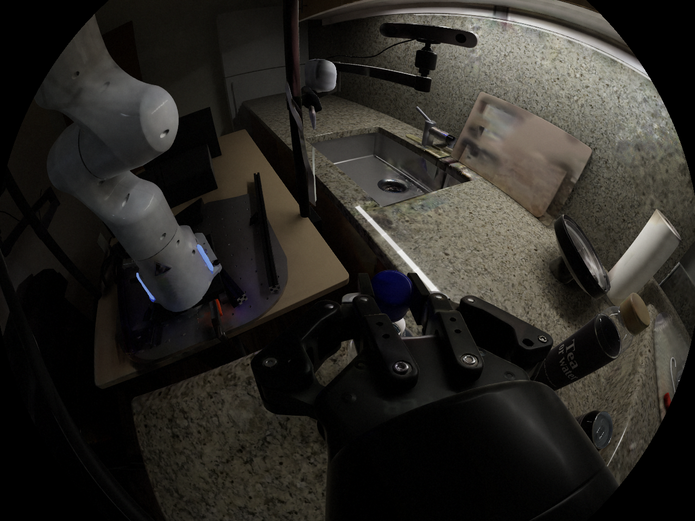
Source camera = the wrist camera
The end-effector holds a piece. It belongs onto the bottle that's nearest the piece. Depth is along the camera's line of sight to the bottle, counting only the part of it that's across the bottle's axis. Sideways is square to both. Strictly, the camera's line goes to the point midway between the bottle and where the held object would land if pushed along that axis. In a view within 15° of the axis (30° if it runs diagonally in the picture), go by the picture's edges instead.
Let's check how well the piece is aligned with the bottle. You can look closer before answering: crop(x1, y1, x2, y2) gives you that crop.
crop(320, 270, 420, 370)
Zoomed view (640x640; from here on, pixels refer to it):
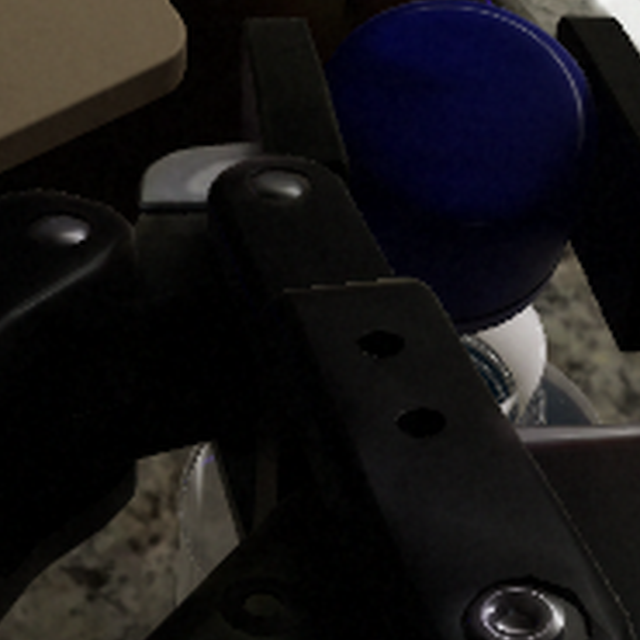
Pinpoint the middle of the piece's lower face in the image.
(432, 217)
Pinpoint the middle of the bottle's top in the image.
(452, 343)
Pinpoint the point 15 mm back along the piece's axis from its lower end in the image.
(450, 146)
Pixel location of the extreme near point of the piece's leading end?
(392, 332)
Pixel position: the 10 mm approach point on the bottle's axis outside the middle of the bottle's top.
(465, 308)
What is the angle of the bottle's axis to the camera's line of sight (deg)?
28
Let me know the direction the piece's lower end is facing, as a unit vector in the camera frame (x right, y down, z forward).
[0.01, 0.64, 0.77]
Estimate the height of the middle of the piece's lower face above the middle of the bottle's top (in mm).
33.5
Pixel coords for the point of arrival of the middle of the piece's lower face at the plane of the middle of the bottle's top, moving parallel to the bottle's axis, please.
(394, 347)
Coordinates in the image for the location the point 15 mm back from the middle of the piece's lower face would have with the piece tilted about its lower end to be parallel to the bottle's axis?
(453, 144)
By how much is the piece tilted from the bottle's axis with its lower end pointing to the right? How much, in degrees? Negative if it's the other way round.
1
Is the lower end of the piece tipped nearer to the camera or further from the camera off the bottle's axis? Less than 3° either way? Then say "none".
none
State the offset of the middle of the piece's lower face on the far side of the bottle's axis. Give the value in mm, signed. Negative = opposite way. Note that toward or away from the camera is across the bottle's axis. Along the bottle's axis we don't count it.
-3.2
